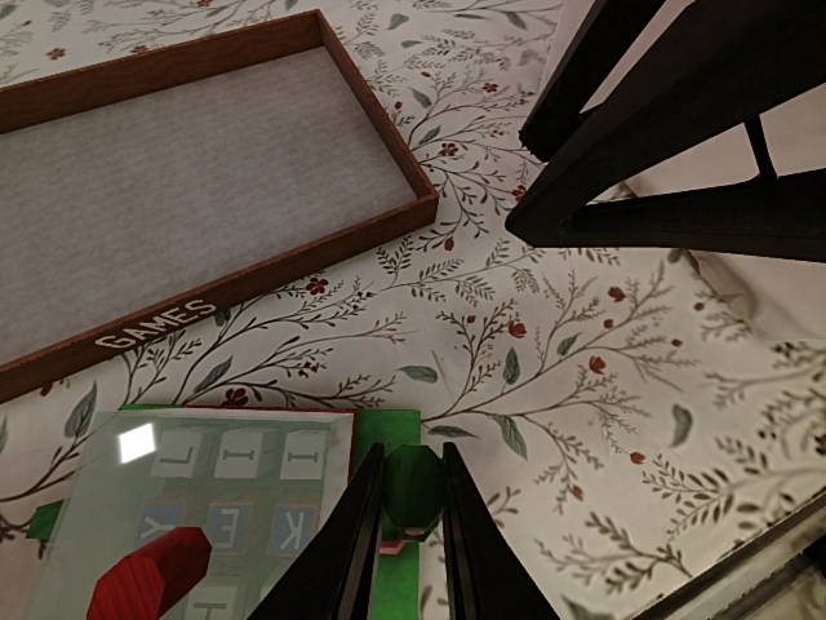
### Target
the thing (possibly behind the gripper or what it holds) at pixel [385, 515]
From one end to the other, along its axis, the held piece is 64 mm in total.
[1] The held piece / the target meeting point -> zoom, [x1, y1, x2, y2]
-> [310, 390, 540, 620]
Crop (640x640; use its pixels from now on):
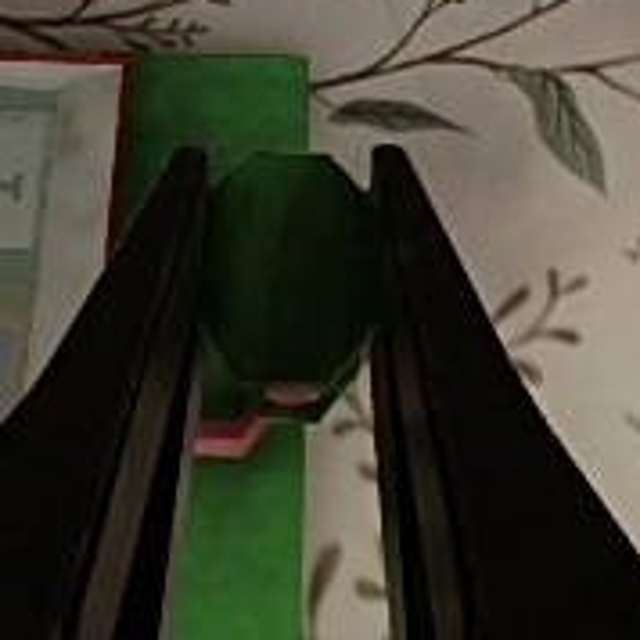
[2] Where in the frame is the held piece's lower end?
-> (293, 339)
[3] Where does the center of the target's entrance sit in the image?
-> (210, 348)
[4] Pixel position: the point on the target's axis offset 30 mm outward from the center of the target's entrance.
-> (197, 432)
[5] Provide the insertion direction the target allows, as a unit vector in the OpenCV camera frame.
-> [-0.03, 0.31, 0.95]
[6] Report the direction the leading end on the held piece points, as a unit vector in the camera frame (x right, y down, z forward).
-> [0.02, 0.69, 0.73]
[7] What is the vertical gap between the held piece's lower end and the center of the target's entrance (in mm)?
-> 11.4
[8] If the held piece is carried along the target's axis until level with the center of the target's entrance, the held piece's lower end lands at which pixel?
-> (290, 315)
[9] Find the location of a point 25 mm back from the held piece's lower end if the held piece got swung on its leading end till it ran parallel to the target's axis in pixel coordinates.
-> (300, 410)
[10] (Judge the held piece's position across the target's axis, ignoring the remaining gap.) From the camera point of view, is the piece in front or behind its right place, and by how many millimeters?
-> In front, 5.5 mm
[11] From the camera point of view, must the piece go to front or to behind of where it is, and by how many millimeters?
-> To behind, 5.5 mm
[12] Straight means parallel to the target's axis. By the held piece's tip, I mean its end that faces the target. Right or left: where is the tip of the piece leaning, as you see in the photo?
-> right
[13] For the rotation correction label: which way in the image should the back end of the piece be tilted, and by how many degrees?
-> Right, 3°
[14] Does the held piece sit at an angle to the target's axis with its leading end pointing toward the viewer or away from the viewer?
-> Away
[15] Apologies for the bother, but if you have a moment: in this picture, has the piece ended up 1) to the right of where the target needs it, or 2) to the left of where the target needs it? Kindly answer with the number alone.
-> 1
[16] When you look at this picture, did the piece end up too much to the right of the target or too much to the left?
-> right
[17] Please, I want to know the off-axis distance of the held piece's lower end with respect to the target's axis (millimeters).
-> 15.5
